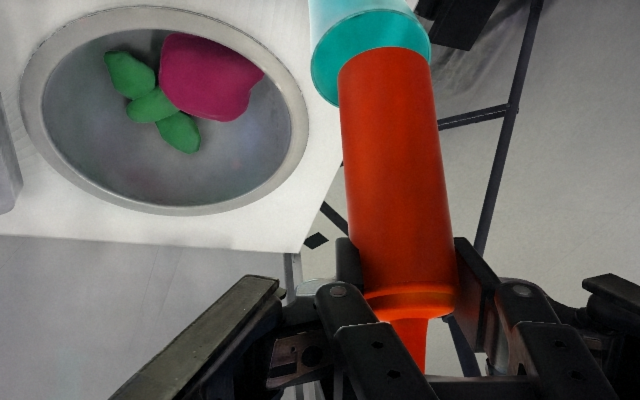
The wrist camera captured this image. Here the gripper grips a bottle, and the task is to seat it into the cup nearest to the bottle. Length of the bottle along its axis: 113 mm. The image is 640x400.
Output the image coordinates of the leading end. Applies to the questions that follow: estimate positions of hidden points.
[382, 74]
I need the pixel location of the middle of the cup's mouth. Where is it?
[371, 65]
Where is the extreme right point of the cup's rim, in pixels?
[428, 45]
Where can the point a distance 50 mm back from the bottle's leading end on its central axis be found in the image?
[395, 193]
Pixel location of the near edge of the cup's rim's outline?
[355, 16]
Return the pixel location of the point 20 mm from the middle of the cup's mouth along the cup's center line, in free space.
[380, 98]
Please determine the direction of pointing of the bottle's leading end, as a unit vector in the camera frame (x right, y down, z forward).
[-0.04, -0.93, 0.36]
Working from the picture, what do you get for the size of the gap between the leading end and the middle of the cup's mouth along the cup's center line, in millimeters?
6.7 mm
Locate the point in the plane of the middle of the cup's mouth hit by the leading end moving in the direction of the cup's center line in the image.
[379, 64]
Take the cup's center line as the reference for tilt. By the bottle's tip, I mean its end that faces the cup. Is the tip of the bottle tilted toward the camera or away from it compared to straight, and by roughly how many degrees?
Toward the camera, 15°
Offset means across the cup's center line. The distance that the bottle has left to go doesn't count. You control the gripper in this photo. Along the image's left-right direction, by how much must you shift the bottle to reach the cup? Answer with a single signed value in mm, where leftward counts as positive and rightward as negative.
+3.3 mm
